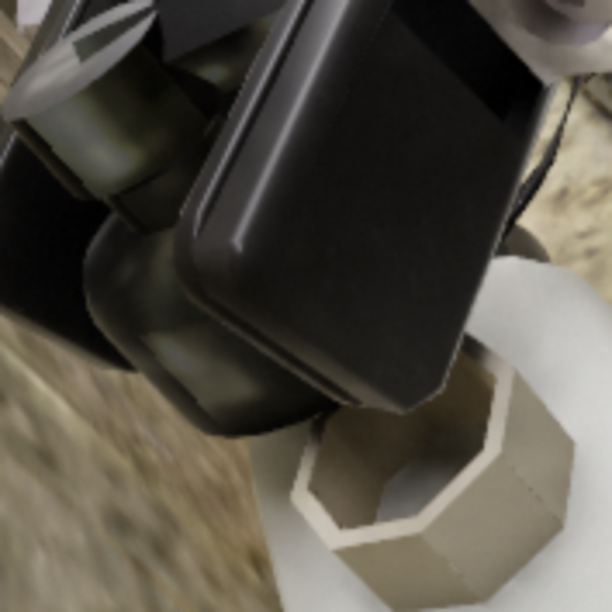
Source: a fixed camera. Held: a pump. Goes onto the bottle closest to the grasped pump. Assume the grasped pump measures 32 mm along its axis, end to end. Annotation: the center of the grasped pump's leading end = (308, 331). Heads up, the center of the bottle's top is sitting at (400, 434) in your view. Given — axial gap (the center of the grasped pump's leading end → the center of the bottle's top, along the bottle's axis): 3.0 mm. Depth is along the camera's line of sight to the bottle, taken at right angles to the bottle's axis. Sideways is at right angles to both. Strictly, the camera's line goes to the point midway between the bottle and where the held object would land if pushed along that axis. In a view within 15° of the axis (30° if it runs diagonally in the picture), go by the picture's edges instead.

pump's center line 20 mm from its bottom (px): (162, 159)
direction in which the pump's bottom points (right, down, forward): [0.56, 0.71, 0.43]
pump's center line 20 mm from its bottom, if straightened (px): (158, 163)
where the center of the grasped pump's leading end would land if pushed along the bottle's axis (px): (329, 353)

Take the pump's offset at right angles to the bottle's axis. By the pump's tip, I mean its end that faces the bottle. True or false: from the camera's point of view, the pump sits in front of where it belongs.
False

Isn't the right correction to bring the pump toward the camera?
Yes
